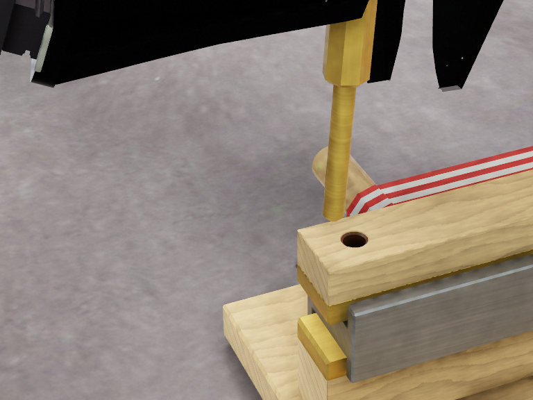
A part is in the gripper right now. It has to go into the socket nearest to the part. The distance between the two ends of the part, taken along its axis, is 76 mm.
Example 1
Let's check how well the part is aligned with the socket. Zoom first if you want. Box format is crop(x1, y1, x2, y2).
crop(240, 100, 430, 290)
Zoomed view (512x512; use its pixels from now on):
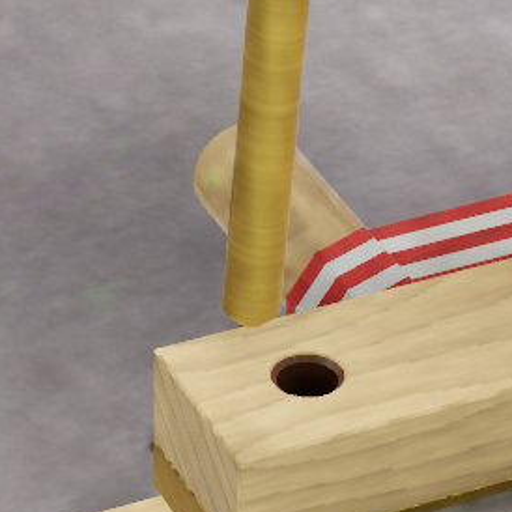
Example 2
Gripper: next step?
Tilt the part's rear end 4° left and 4° closer to the camera, pivoting on its bottom. Shift the part 0.0061 m right and 0.0056 m farther from the camera. Then push it straight in.
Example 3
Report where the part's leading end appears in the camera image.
(250, 319)
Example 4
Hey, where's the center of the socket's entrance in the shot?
(307, 374)
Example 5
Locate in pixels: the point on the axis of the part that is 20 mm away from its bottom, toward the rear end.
(265, 147)
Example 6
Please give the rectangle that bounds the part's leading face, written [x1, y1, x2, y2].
[220, 304, 279, 334]
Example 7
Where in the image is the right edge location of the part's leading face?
(279, 321)
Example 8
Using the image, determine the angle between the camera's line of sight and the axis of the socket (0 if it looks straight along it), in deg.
54
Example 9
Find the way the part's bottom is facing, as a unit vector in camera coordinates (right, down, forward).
[-0.05, 0.86, 0.51]
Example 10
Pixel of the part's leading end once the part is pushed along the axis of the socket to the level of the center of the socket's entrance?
(248, 404)
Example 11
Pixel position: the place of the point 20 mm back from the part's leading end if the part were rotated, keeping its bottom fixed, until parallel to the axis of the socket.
(252, 153)
